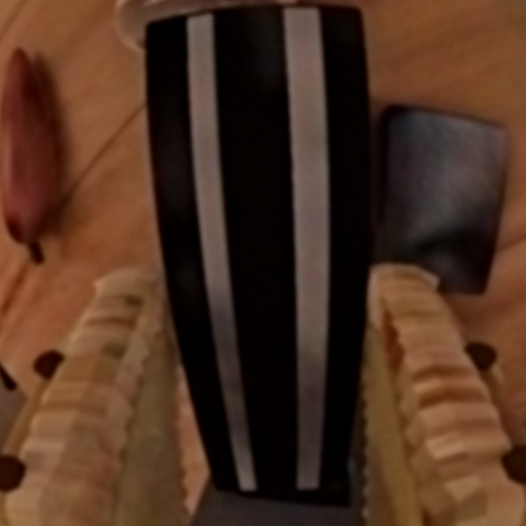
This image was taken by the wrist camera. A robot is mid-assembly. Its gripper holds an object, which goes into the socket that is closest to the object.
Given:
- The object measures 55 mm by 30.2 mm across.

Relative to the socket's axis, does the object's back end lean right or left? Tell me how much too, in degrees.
0°
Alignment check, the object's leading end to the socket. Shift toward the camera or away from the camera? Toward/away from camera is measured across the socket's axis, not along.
Toward
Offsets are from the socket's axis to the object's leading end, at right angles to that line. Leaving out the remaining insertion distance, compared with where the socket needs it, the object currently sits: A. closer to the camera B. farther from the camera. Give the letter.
B
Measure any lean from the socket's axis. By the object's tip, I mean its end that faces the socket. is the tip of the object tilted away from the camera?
no
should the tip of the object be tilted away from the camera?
yes
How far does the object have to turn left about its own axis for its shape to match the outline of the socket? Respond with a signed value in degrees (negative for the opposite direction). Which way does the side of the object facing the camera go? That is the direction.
11
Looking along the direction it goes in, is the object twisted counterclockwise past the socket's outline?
Yes.
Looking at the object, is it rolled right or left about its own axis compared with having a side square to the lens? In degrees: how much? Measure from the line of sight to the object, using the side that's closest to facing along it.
Left, 2°
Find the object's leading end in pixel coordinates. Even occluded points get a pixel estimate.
(278, 466)
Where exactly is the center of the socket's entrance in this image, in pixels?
(293, 473)
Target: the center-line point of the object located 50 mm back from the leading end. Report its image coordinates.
(273, 376)
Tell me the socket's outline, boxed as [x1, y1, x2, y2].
[225, 441, 354, 508]
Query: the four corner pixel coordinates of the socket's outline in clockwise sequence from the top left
(242, 441), (354, 452), (353, 508), (225, 492)
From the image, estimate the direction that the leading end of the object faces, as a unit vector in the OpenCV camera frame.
[0.05, 0.88, 0.47]
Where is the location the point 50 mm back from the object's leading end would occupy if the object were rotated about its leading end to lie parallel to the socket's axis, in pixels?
(274, 382)
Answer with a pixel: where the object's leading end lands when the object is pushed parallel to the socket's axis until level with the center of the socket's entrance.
(279, 470)
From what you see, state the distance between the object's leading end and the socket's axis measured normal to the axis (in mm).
7 mm
